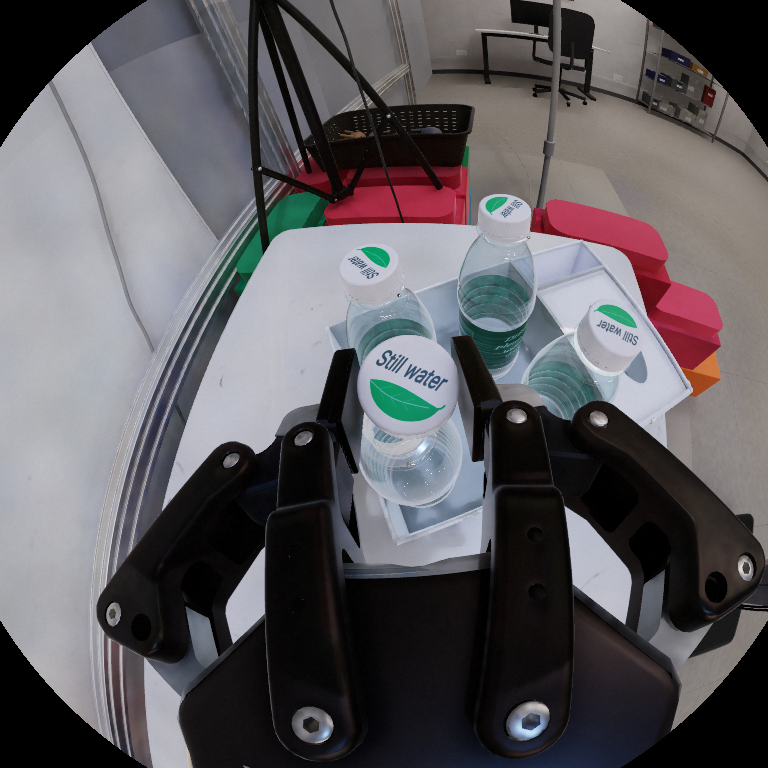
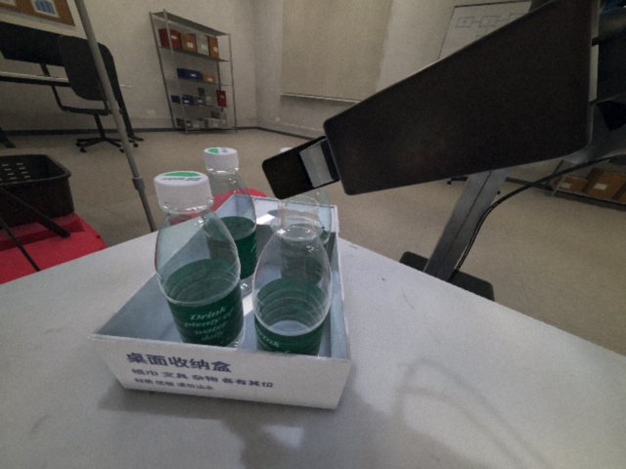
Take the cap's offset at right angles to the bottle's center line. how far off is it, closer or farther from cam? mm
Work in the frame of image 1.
farther, 1.2 mm
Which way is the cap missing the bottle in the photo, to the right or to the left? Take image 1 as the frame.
It's missing it to the right.
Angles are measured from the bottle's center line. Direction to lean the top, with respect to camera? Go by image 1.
Away from the camera.
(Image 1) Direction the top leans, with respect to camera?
Toward the camera.
